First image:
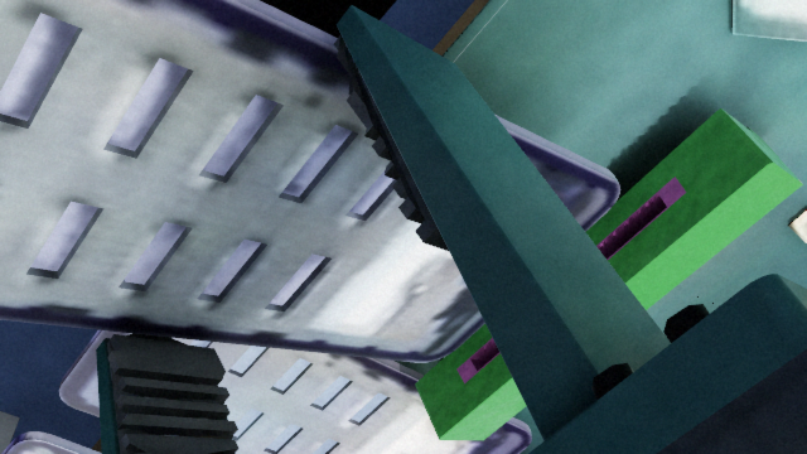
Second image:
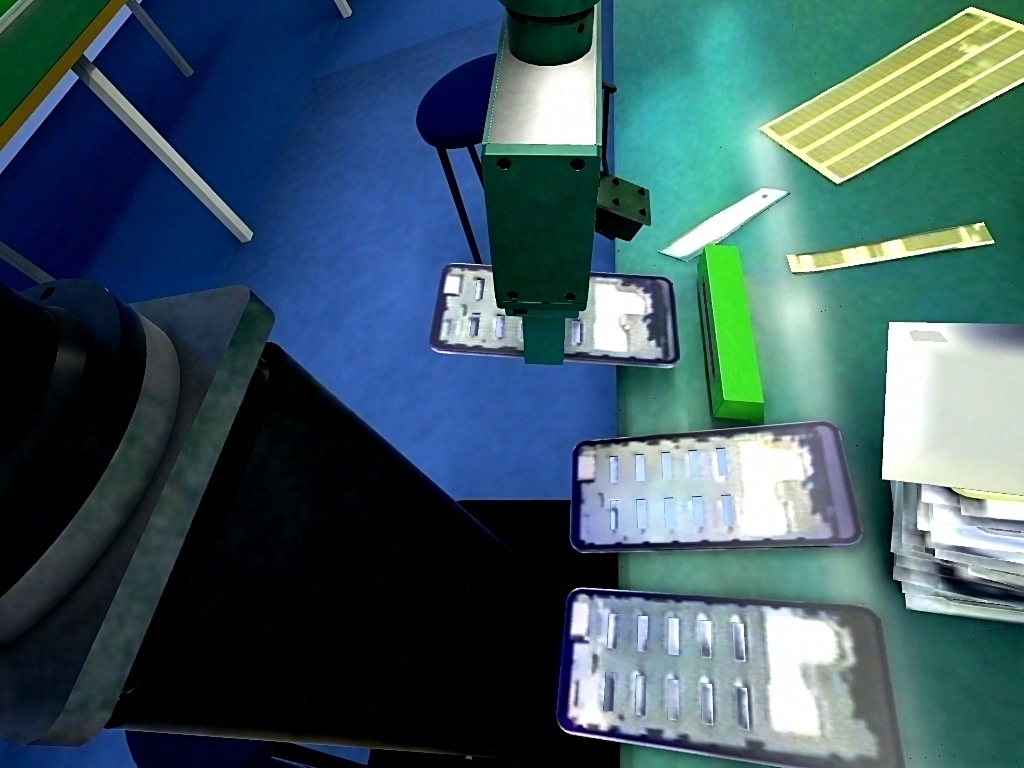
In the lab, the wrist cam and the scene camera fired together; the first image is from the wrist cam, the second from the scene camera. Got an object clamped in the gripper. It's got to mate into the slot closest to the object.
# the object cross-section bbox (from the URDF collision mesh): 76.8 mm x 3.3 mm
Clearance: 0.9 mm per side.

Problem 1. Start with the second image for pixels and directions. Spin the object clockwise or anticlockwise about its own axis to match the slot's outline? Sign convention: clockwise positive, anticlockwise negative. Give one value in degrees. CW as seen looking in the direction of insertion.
0
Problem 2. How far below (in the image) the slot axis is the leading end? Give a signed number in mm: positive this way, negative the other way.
-3
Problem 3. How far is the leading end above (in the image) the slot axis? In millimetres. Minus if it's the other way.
3
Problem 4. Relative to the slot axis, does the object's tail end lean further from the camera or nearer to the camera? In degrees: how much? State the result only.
0°
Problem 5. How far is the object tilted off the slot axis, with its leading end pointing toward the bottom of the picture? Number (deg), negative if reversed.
0
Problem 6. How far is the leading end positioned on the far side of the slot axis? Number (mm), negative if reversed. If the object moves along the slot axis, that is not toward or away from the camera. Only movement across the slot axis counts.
-1
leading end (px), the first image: [526, 279]
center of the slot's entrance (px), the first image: [560, 288]
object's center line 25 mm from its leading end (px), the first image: [467, 264]
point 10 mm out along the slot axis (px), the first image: [541, 283]
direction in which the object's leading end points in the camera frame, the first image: [0.70, 0.20, 0.69]
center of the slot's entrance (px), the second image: [708, 327]
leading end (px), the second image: [676, 320]
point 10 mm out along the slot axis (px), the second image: [693, 326]
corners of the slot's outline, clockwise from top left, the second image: [704, 281], [715, 373], [712, 378], [702, 286]
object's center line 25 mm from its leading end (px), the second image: [639, 318]
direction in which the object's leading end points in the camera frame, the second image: [1.00, 0.07, -0.03]
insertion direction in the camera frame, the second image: [1.00, 0.08, -0.03]
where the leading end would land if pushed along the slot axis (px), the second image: [709, 323]
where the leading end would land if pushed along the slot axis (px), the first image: [569, 290]
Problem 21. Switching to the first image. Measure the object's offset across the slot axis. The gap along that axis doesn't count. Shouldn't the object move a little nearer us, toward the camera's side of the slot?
No
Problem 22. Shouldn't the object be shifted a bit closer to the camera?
No
